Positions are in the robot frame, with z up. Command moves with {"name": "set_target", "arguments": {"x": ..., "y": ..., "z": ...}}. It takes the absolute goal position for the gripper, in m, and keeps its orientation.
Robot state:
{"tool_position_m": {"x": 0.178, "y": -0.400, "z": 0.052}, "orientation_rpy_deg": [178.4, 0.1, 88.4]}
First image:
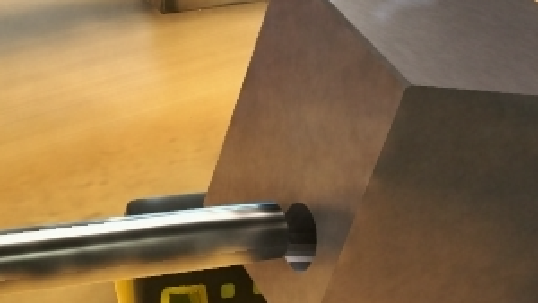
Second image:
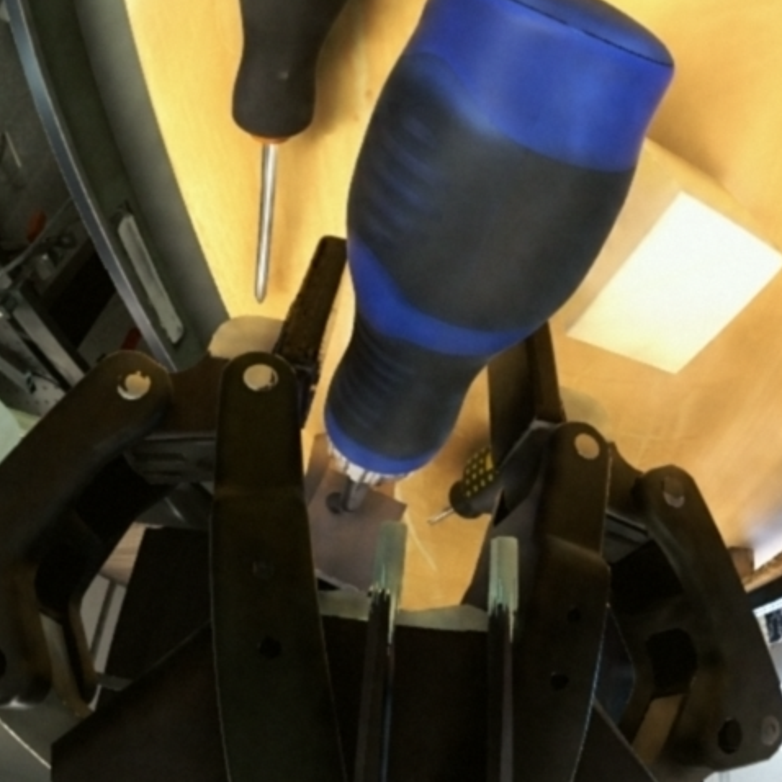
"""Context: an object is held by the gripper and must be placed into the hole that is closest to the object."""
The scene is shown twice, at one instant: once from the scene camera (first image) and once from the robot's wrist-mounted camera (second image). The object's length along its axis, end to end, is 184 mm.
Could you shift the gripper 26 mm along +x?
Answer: {"name": "set_target", "arguments": {"x": 0.204, "y": -0.400, "z": 0.052}}
